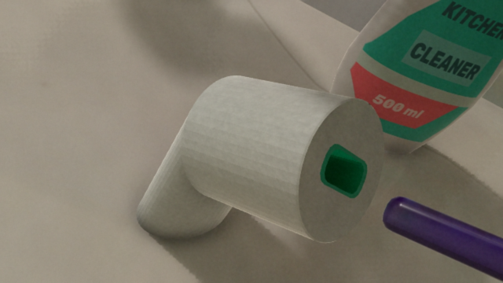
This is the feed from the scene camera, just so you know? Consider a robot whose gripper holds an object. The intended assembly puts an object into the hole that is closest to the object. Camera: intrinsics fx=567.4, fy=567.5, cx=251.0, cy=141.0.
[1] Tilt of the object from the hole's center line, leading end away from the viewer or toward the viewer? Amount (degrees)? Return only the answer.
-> 15° toward

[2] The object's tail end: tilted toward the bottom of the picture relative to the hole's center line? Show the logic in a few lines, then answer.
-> Leading end at [389, 210]
30 mm back along its center line: [486, 252]
If it were straight, that would be at [484, 242]
The difference has a component of 10.4 px toward the bottom of the picture
At about 3.55 px/mm, that's 10.4 / 3.55 = 2.9 mm
Its tail end leans asin(2.9 / 30) = 6° that way, so its leading end points toward the top of the picture
So: yes

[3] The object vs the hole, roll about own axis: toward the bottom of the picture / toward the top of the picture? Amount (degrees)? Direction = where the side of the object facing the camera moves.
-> 3° down

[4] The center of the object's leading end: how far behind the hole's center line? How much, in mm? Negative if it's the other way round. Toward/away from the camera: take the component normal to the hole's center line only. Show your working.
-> Leading end at [389, 210], hole at [345, 172]
Gap along the axis ≈ 23.1 mm
Pushed straight in, it lands at [329, 190]
Its miss has a component of 9.6 px toward the viewer
Scale that way ≈ 1.57 px/mm
Offset = 9.6 / 1.57 = 6.1 mm
So: -6.1
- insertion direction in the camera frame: [-0.72, -0.21, 0.66]
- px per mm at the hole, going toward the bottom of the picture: 2.9
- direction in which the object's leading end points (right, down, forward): [-0.82, -0.35, 0.45]
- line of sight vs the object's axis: 78°
